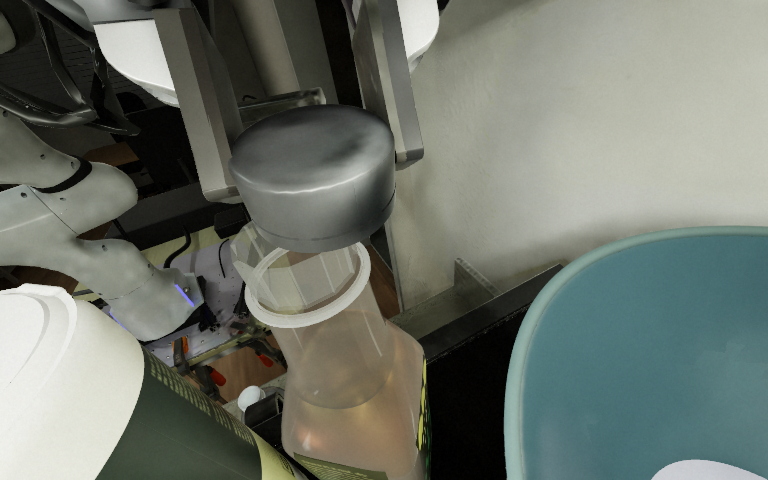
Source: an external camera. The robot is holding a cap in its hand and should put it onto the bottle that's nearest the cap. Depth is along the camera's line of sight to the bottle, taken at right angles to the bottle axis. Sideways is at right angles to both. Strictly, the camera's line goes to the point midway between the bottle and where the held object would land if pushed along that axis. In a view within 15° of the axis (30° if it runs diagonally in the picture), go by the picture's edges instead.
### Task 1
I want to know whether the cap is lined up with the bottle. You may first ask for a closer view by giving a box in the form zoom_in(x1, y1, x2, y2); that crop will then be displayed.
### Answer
zoom_in(180, 40, 490, 350)
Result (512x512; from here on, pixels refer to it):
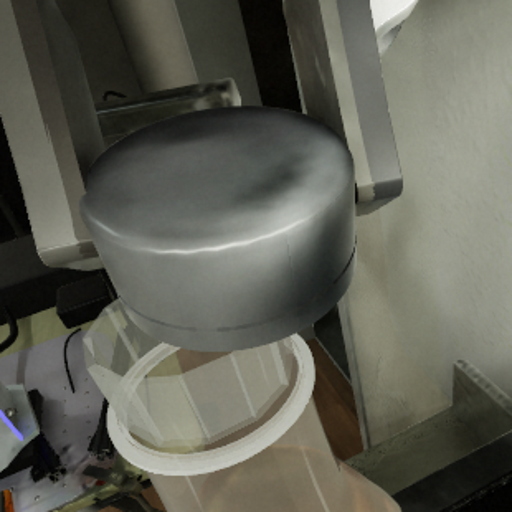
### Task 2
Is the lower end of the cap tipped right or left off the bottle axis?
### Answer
Left
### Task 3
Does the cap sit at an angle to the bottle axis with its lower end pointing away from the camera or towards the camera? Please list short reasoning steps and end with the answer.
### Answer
Lower end at (241, 264)
10 mm back along its center line: (230, 212)
If it were straight, that would be at (224, 207)
The difference has a component of 5.0 px towards the camera
At about 2.66 px/mm, that's 5.0 / 2.66 = 1.9 mm
Its tail end leans asin(1.9 / 10) = 11° that way, so its lower end points away from the camera
Answer: Away
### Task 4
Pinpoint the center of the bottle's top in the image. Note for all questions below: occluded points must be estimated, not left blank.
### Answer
(181, 314)
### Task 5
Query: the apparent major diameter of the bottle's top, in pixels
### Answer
205
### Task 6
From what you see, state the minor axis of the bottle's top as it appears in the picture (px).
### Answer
105
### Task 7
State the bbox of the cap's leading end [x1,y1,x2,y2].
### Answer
[120, 200, 355, 353]
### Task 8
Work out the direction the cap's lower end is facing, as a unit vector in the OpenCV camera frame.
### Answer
[0.01, 0.67, 0.74]
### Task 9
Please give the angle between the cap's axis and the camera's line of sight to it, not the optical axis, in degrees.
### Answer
51
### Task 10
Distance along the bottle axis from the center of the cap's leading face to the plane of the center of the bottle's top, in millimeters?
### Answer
5.8 mm
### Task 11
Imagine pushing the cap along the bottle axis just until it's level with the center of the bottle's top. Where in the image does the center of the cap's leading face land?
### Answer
(250, 292)
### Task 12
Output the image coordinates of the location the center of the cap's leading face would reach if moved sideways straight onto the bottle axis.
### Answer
(169, 285)
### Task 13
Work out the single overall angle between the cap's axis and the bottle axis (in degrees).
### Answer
11
